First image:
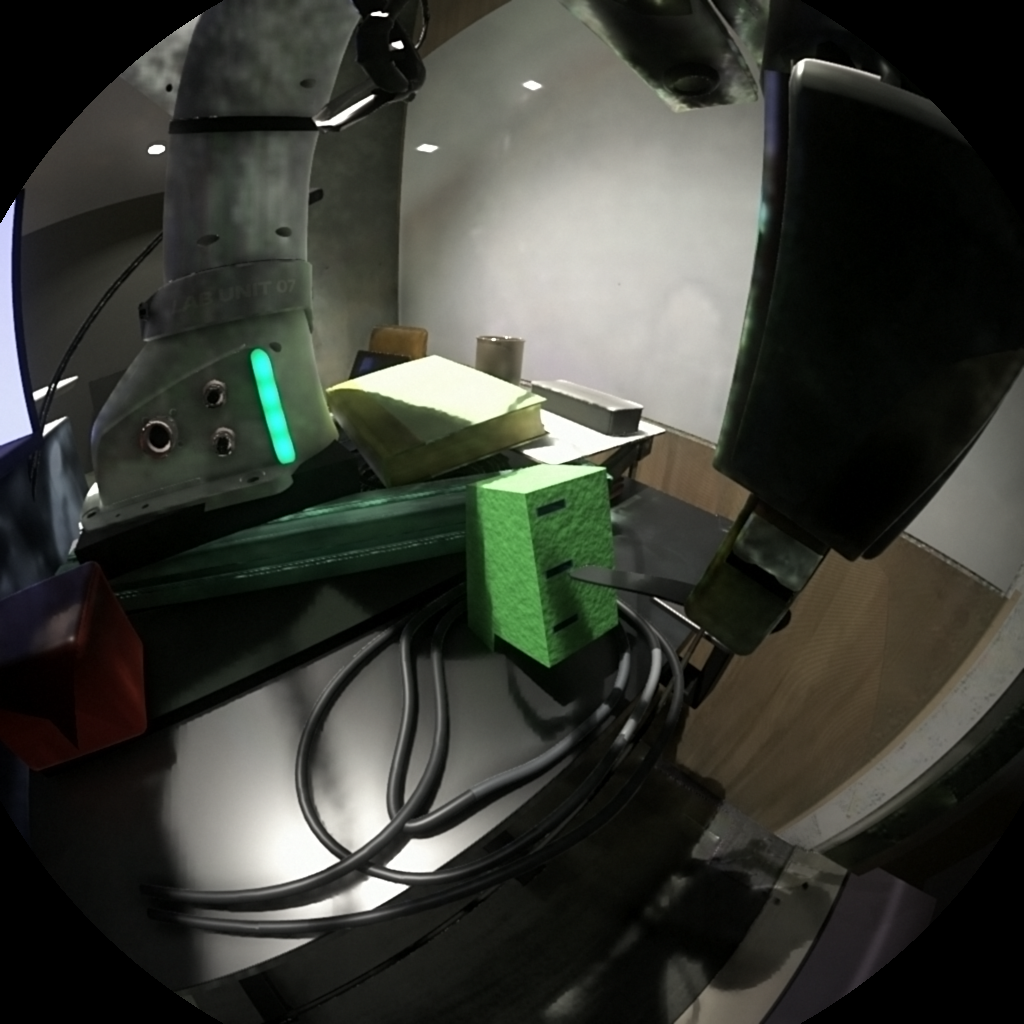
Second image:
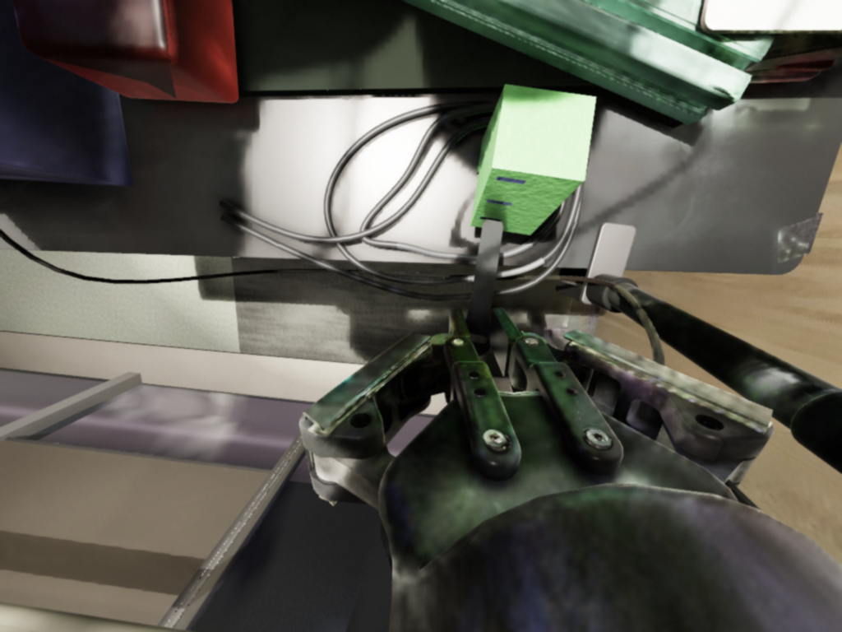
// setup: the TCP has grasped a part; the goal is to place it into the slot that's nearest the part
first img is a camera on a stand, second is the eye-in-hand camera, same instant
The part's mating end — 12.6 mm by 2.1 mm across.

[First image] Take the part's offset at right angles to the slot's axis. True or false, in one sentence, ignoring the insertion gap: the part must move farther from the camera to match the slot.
True, it must move farther from the camera.
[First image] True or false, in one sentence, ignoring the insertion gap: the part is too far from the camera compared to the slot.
False, it is not too far from the camera.
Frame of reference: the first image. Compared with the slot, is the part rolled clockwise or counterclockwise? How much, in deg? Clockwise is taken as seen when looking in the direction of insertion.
Clockwise, 2 degrees
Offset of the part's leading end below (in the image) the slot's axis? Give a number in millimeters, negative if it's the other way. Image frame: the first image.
-2
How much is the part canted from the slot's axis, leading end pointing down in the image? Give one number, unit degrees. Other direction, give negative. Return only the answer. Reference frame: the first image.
2
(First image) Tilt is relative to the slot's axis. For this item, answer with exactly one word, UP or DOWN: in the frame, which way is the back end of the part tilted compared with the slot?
UP
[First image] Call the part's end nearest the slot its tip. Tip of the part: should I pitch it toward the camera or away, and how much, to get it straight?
Toward, 2°
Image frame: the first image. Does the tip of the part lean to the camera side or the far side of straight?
It leans to the far side, by 2°.
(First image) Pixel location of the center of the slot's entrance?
(559, 569)
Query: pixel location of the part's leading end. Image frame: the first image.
(577, 570)
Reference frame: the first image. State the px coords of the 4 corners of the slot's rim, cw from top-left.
(546, 571), (571, 559), (571, 567), (547, 578)
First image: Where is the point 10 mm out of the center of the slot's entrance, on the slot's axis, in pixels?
(576, 574)
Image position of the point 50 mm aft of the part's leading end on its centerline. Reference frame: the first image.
(688, 599)
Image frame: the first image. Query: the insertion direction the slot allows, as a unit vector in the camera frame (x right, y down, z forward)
[-0.58, -0.12, 0.81]
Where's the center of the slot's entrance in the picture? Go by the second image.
(499, 202)
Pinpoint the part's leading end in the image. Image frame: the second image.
(493, 220)
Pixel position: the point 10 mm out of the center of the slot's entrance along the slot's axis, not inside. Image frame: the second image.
(496, 218)
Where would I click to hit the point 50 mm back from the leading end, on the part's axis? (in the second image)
(480, 300)
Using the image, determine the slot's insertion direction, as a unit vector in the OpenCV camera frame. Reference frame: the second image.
[0.17, -0.98, 0.07]
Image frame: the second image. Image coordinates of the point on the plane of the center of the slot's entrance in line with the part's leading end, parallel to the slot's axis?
(497, 199)
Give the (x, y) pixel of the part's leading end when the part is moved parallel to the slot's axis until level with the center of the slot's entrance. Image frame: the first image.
(554, 562)
